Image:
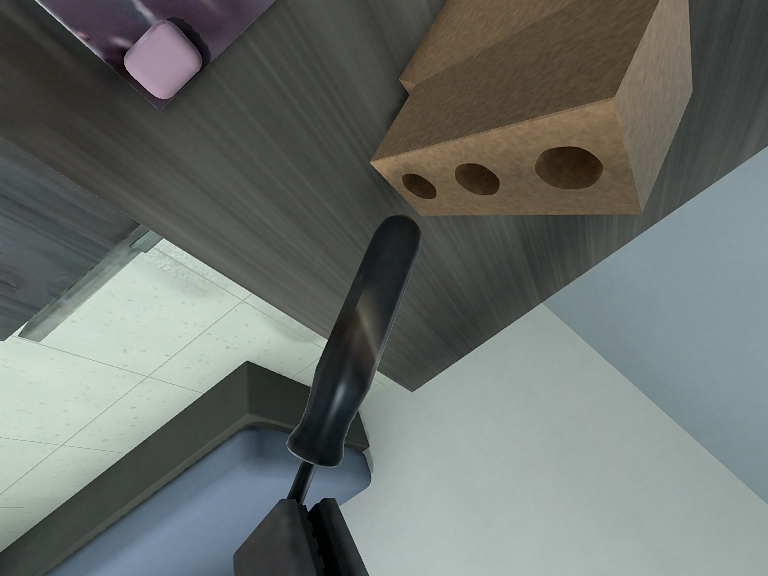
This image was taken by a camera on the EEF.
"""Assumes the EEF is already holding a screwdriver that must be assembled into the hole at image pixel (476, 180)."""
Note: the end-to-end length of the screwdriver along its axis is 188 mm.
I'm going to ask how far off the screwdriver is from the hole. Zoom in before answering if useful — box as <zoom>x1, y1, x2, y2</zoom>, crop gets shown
<zoom>260, 40, 660, 440</zoom>
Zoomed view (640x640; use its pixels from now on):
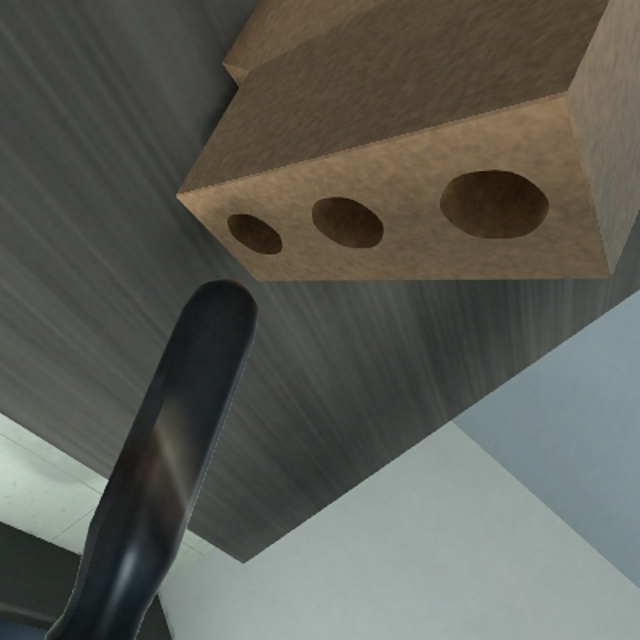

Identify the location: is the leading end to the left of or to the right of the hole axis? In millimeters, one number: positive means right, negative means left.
-18

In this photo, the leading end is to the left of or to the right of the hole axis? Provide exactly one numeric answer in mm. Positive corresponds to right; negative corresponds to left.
-18

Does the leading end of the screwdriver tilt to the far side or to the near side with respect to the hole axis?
Far side

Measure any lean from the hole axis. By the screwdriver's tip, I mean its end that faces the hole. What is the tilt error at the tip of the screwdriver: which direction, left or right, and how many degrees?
Left, 7°

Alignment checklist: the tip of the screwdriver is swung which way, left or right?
left

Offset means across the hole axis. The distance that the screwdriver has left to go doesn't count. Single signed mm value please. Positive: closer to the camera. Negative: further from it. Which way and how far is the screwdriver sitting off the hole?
4

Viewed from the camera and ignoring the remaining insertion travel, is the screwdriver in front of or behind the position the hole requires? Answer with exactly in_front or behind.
in_front

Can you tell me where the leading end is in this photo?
(233, 286)

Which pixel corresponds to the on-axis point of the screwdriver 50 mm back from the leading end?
(157, 477)

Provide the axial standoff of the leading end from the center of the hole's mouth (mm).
32 mm

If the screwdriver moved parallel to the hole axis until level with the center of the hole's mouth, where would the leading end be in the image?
(290, 183)
